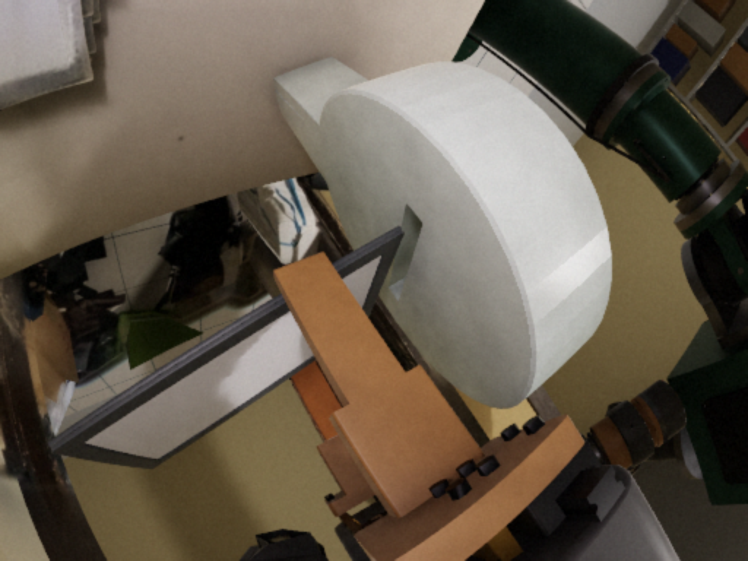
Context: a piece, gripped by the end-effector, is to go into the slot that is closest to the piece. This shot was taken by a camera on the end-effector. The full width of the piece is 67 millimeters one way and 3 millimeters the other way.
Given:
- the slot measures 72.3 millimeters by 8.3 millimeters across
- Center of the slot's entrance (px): (401, 263)
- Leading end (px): (379, 285)
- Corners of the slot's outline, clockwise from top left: (406, 202), (423, 223), (398, 301), (388, 287)
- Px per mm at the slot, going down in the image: 2.6
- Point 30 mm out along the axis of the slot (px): (333, 303)
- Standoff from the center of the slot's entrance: 11 mm
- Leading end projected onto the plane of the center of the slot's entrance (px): (404, 270)
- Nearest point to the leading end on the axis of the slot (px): (376, 278)
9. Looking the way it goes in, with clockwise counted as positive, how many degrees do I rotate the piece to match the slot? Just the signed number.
+3
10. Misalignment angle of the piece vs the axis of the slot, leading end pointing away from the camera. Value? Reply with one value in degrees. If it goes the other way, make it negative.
+16
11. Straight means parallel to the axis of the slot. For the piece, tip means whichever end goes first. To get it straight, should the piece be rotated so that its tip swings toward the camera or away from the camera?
Toward the camera
